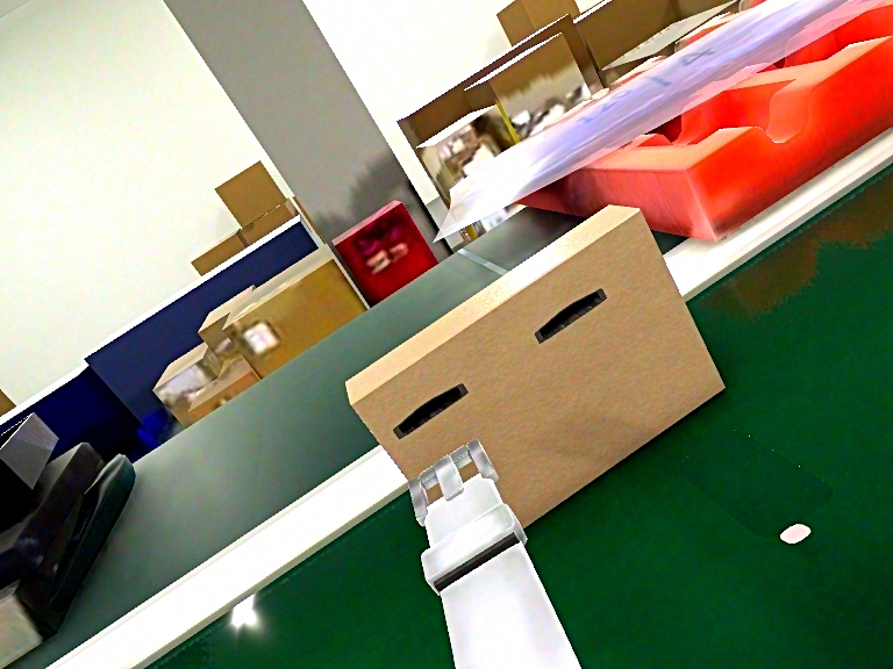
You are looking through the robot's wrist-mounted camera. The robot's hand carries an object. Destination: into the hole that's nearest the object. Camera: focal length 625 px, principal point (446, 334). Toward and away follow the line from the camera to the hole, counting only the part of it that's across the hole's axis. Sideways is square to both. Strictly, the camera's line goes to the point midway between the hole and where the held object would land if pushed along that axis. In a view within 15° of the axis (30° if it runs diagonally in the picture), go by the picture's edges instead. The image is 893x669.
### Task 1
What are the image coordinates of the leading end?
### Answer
(443, 460)
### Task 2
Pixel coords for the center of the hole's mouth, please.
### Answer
(429, 409)
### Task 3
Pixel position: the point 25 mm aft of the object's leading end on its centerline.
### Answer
(460, 518)
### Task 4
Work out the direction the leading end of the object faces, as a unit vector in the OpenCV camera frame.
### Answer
[-0.14, -0.30, 0.94]
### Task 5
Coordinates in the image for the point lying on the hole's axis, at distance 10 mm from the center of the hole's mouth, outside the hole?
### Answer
(436, 422)
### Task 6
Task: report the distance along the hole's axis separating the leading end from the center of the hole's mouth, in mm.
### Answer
39.7 mm
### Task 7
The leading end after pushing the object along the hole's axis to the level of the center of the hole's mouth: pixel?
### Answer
(415, 403)
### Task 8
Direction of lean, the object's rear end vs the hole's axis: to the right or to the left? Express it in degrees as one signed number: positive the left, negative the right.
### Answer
6
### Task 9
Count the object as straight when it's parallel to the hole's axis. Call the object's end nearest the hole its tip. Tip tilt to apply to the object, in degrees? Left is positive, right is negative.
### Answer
+6°
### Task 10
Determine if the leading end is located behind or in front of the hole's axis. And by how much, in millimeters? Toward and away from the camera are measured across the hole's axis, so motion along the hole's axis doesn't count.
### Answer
In front, 4.2 mm
